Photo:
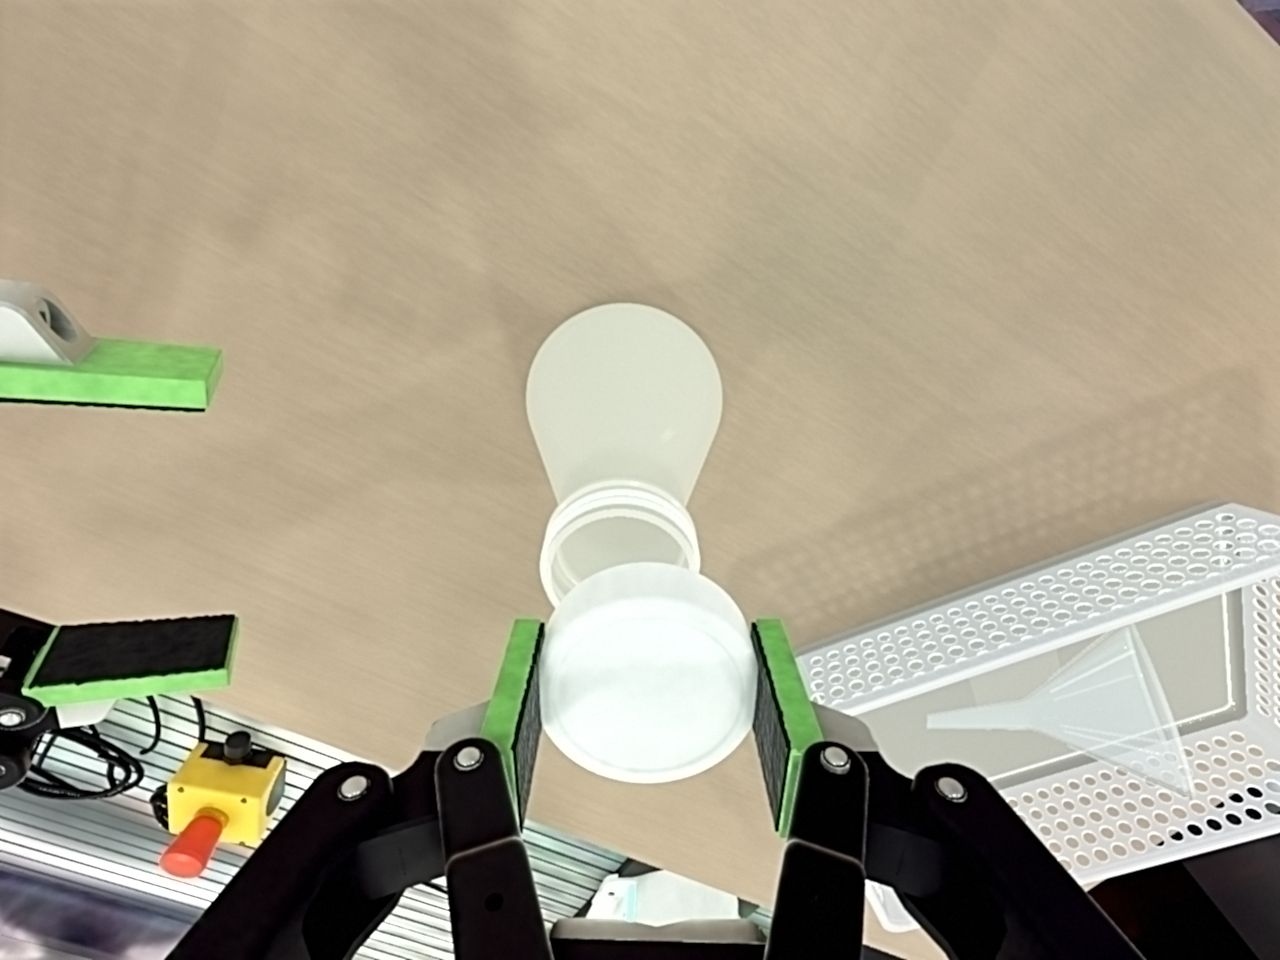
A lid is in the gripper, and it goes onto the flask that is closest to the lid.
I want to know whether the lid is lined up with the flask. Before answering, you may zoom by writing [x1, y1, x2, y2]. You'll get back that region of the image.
[510, 430, 910, 830]
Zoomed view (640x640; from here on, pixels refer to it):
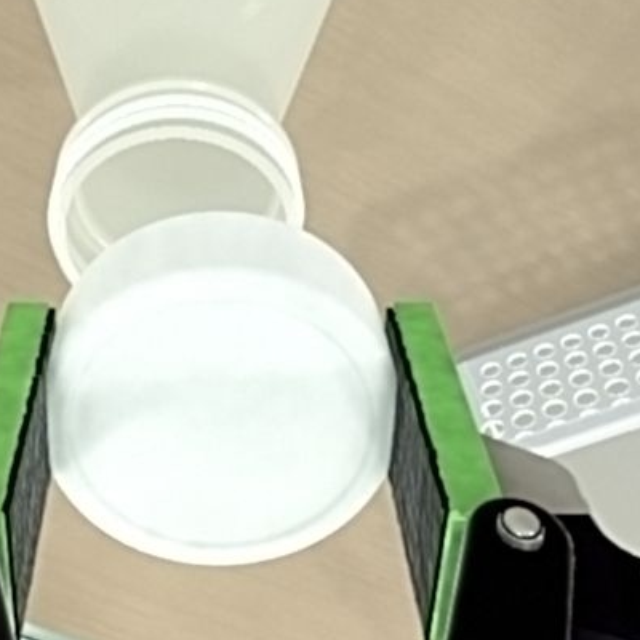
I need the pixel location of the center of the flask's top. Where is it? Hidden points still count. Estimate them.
(178, 235)
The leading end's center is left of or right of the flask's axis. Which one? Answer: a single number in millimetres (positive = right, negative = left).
7
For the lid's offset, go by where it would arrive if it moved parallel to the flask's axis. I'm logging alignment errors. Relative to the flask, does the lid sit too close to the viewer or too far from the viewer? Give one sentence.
It sits too far from the viewer.
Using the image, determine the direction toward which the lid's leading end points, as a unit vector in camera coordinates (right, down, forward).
[-0.01, -0.36, 0.93]
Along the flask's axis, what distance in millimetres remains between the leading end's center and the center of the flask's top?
23 mm
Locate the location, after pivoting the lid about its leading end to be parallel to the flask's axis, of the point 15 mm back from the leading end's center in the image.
(221, 422)
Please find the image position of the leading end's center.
(218, 354)
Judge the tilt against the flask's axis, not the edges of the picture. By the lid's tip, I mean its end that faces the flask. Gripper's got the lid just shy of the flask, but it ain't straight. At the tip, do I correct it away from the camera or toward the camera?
Toward
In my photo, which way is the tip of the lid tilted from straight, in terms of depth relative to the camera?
Away from the camera
